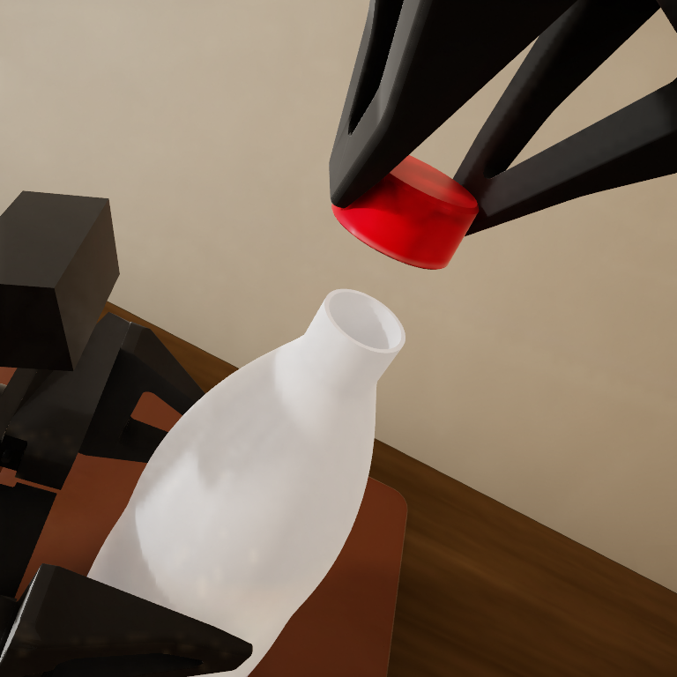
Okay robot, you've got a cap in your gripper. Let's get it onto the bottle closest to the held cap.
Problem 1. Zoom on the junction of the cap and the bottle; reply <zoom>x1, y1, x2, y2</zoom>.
<zoom>180, 100, 500, 420</zoom>
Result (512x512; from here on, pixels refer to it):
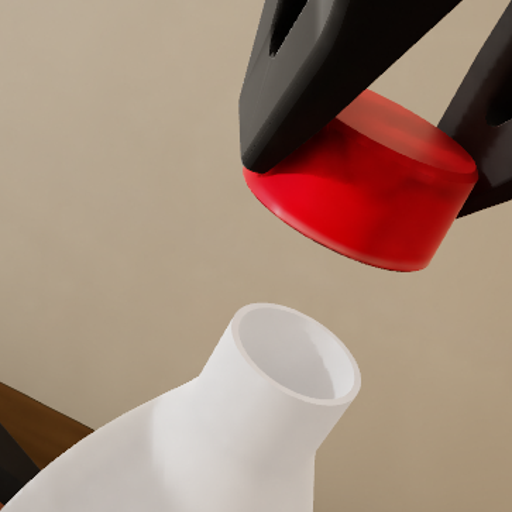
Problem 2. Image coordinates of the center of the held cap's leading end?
x=336, y=214
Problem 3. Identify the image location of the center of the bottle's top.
x=297, y=351
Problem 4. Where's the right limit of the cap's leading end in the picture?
x=428, y=264
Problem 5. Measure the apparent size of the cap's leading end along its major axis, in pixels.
209 px
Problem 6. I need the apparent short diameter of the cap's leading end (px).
66 px
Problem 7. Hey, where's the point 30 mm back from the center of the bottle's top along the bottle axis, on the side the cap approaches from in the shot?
x=389, y=207
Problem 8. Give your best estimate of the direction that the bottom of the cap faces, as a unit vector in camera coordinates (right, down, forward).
[-0.41, 0.77, 0.49]
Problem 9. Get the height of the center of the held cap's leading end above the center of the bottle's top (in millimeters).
26.5 mm
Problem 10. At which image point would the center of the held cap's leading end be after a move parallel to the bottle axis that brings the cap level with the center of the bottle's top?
x=259, y=342
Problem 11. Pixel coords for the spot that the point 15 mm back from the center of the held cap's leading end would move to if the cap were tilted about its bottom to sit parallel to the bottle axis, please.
x=388, y=127
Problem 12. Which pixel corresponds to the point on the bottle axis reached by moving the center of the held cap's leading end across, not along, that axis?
x=377, y=226
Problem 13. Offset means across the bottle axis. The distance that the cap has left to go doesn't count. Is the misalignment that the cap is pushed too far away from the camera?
No
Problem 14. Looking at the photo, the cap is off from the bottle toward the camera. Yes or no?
Yes
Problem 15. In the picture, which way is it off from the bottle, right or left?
left
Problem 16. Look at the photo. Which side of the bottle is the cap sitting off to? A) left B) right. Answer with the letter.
A
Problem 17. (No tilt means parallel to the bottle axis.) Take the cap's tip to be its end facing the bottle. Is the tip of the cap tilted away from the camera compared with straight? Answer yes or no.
no
